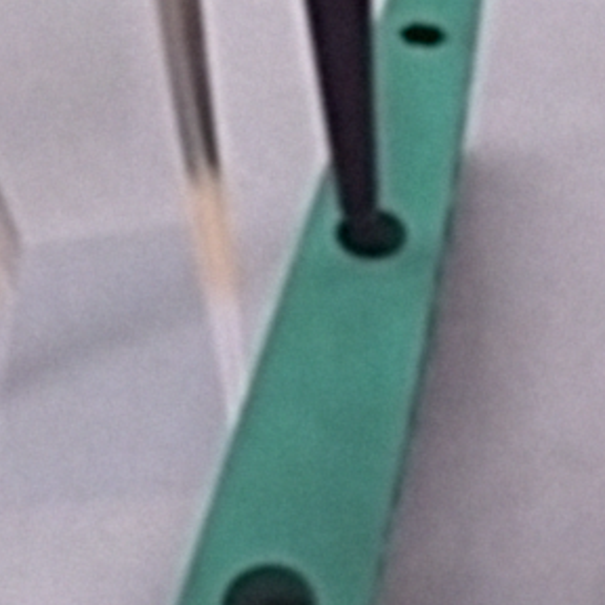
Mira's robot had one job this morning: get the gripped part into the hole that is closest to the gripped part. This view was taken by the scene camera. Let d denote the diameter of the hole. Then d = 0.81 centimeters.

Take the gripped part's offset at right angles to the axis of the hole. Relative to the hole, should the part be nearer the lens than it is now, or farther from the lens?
Farther
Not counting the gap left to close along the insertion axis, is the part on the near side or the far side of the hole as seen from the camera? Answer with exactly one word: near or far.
near
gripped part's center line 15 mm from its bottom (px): (349, 107)
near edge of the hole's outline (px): (370, 260)
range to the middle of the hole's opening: 8.2 cm
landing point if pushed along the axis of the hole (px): (358, 247)
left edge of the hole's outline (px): (334, 231)
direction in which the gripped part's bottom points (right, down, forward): [0.09, 0.54, 0.84]
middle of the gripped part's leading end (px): (359, 215)
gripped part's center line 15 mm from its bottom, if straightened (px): (362, 98)
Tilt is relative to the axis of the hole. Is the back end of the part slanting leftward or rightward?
It slants leftward.
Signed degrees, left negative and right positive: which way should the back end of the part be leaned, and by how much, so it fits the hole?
+4.3°
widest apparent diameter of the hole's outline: 74 px
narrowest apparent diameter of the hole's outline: 54 px
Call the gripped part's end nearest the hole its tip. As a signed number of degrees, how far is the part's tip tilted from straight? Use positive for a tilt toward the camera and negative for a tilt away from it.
-4.7°
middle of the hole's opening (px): (371, 233)
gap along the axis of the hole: 5.0 mm
